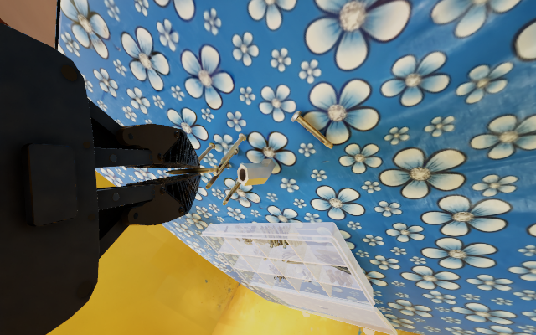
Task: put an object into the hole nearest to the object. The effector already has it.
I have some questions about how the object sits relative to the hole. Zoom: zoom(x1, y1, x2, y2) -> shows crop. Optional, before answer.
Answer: zoom(170, 130, 270, 230)
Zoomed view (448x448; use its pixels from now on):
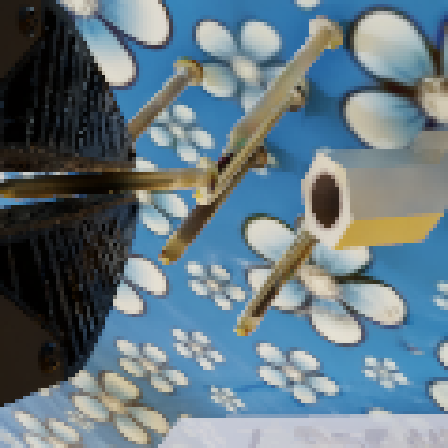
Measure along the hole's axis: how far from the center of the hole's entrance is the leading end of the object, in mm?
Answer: 27 mm
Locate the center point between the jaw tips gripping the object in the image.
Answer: [116, 182]
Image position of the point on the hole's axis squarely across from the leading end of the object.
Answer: [220, 208]
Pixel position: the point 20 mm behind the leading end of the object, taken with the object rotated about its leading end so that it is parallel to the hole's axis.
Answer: [126, 180]
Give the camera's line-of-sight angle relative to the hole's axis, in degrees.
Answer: 59
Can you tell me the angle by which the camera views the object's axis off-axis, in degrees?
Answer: 69
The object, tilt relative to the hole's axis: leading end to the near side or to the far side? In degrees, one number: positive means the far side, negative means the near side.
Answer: -4
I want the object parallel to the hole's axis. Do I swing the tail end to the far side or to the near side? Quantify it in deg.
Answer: 4 degrees to the near side
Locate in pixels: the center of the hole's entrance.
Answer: [325, 200]
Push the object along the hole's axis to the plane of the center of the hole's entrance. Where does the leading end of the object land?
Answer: [320, 171]
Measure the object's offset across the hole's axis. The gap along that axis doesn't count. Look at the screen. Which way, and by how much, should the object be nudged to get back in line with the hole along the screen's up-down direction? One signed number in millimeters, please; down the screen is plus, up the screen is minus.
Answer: +7 mm
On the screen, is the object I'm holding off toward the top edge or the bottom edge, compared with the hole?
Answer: top
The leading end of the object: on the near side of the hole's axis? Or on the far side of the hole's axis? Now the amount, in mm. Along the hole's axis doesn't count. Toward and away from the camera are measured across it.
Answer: 2 mm to the far side
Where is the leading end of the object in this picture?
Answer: [215, 176]
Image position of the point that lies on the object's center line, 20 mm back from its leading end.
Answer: [124, 181]
